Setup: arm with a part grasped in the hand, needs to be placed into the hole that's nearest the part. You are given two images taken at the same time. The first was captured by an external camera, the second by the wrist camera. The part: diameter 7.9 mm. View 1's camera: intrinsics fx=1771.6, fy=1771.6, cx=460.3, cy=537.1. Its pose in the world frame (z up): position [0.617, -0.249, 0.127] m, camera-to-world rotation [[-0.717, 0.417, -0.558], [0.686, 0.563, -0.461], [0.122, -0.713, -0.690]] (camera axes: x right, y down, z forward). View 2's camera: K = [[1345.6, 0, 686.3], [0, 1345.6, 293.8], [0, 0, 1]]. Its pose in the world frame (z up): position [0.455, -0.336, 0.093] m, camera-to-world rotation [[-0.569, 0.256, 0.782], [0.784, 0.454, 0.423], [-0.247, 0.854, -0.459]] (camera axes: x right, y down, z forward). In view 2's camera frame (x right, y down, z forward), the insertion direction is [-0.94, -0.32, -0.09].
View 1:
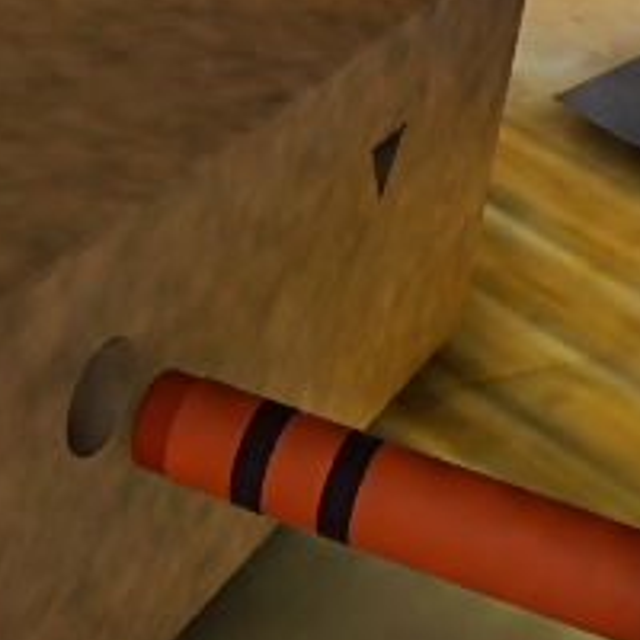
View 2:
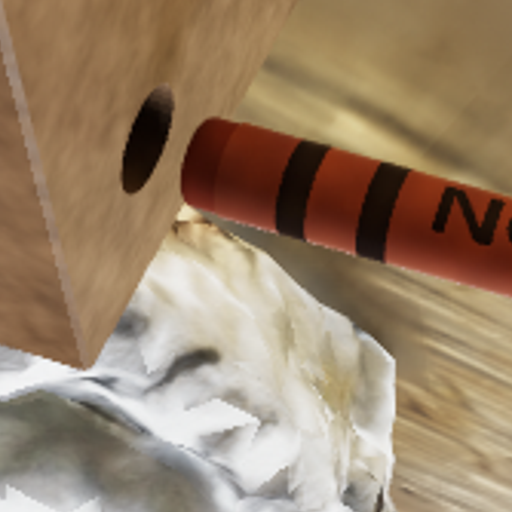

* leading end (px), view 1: [150, 416]
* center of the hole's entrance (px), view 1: [102, 397]
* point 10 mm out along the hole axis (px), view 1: [225, 446]
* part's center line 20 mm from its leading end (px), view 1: [412, 509]
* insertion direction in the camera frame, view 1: [-0.91, -0.36, 0.21]
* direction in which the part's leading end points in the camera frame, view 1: [-0.93, -0.33, 0.14]
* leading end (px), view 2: [197, 160]
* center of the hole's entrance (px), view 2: [148, 139]
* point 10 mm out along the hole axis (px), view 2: [269, 180]
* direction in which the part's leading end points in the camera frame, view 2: [-0.96, -0.27, -0.04]
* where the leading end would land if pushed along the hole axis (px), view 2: [147, 143]
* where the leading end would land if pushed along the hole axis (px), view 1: [100, 396]
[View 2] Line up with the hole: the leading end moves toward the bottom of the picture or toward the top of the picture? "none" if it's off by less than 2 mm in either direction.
none
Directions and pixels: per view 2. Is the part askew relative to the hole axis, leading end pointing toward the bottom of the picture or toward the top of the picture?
down
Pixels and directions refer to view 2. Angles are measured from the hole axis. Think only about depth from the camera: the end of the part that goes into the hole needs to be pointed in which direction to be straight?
Toward the camera
